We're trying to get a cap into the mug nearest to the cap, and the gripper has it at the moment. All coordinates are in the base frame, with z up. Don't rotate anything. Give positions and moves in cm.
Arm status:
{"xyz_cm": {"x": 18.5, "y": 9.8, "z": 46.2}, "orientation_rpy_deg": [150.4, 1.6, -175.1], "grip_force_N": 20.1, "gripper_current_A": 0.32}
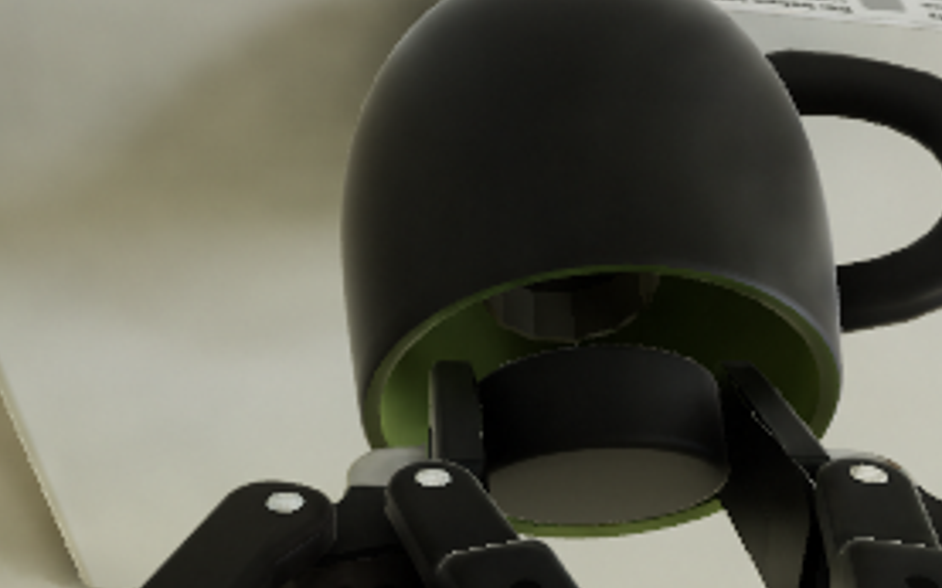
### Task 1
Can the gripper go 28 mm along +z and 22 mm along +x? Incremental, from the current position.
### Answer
{"x": 2.2, "y": 0.0, "z": 2.8}

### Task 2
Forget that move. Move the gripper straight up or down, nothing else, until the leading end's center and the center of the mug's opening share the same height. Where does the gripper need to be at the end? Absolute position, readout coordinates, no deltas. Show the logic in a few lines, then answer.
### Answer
Now at {"x": 18.5, "y": 9.8, "z": 46.2}
Move by {"x": 0.0, "y": 0.0, "z": -0.6}
x: 18.5 + 0.0 = 18.5
y: 9.8 + 0.0 = 9.8
z: 46.2 - 0.6 = 45.6
Final answer: {"x": 18.5, "y": 9.8, "z": 45.6}
